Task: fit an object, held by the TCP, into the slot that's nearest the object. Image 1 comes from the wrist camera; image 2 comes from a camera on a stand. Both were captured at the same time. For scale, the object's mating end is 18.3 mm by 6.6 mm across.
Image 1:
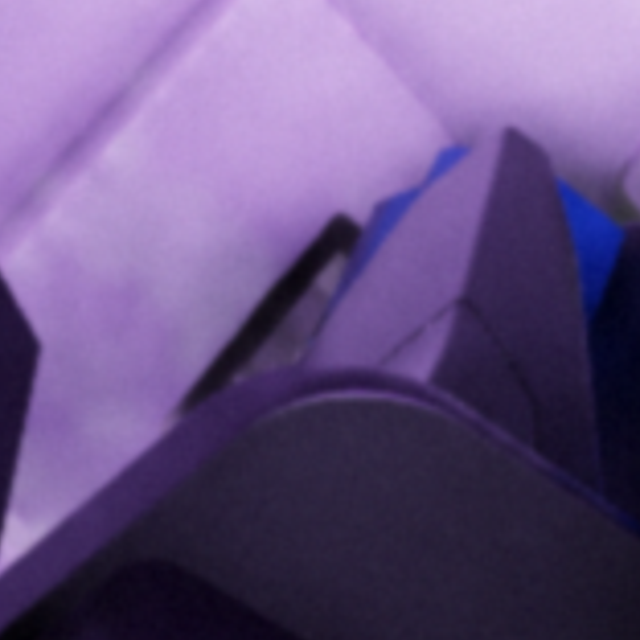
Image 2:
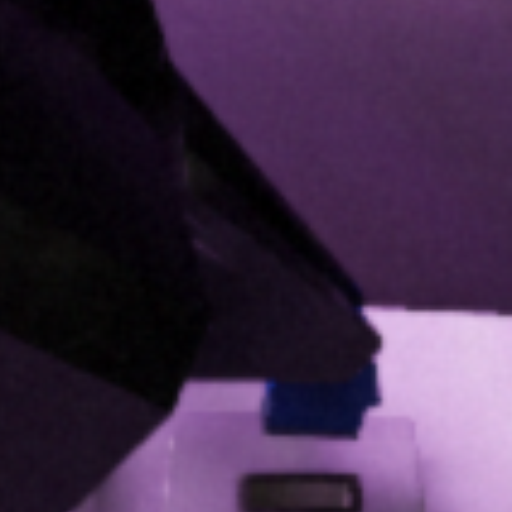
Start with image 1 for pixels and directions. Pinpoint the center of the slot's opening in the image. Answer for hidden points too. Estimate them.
(300, 363)
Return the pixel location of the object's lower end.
(362, 318)
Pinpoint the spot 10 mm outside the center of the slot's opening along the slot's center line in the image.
(359, 367)
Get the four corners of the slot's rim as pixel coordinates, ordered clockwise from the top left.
(341, 246), (398, 305), (257, 483), (197, 423)
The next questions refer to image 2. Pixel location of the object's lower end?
(308, 426)
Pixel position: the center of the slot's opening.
(299, 494)
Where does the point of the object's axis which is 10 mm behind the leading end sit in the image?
(320, 386)
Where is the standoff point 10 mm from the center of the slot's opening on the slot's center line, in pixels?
(300, 459)
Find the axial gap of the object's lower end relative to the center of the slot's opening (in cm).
1.48 cm
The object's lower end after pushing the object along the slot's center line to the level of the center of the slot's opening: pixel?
(306, 478)
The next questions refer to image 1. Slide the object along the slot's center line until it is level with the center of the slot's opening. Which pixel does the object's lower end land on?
(275, 314)
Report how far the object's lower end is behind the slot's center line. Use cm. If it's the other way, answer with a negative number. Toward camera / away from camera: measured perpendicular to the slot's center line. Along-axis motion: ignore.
-0.26
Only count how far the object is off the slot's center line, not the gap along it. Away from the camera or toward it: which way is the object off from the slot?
toward
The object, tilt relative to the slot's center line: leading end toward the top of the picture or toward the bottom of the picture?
Down
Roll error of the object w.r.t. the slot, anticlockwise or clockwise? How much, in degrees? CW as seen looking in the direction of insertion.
Anticlockwise, 9 degrees
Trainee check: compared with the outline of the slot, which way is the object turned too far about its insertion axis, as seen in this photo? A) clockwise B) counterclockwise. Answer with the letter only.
B
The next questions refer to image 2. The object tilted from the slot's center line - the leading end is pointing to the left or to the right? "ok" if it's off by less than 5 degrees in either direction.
Left
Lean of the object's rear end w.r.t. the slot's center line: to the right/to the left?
Right
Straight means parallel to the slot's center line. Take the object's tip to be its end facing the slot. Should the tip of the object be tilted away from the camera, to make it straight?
Yes
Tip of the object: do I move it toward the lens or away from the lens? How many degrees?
Away from the lens, 4°
